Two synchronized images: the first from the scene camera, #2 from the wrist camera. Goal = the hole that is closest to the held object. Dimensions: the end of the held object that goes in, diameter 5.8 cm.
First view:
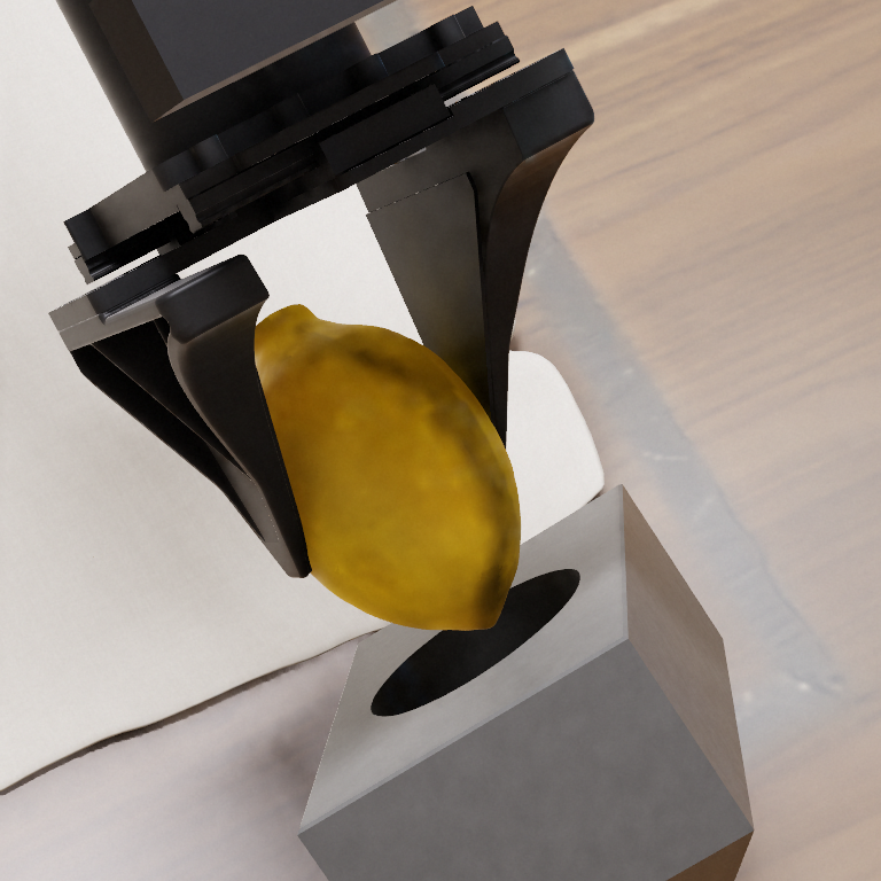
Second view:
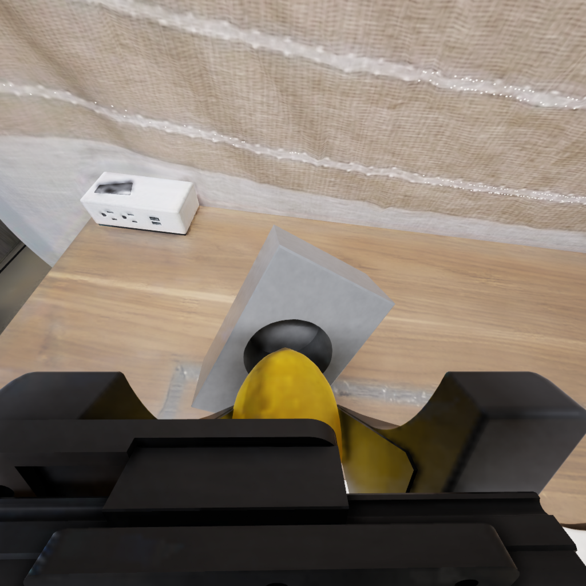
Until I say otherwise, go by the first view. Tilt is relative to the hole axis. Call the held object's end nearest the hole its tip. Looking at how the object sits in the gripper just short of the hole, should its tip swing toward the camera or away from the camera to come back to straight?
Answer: Its tip should swing 24° away from the camera.
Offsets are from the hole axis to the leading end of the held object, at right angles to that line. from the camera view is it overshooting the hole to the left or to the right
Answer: to the right
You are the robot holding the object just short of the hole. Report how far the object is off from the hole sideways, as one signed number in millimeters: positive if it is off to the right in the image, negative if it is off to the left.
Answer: +5.5 mm
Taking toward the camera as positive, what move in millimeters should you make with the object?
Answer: -8.8 mm
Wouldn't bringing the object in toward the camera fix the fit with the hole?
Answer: No
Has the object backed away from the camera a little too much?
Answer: No
